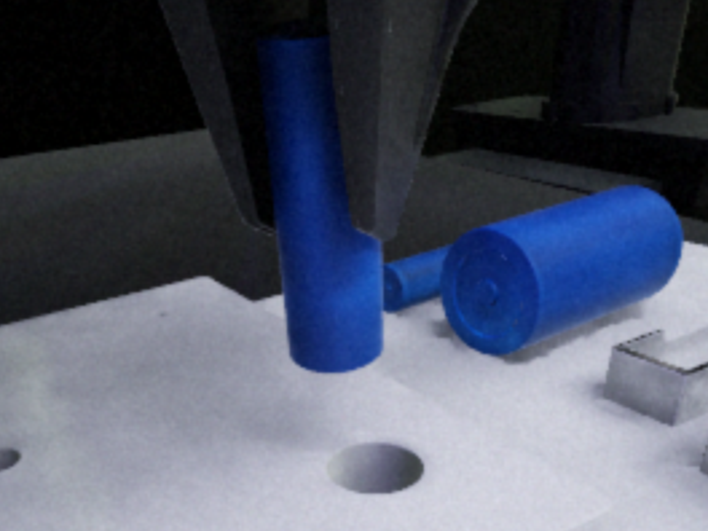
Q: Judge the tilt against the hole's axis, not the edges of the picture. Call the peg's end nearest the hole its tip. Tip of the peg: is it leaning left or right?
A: Right.
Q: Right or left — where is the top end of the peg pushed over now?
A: It is pushed over to the left.
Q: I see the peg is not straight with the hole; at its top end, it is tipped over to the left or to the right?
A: It is tipped to the left.
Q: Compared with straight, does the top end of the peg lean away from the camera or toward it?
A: toward
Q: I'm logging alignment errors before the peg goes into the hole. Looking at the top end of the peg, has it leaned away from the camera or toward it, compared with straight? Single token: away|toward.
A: toward
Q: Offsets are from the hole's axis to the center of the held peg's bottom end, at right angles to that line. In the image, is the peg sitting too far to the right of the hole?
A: No
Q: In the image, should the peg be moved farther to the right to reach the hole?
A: Yes
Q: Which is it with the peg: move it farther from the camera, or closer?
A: Move it closer to the camera, 6.0 mm.
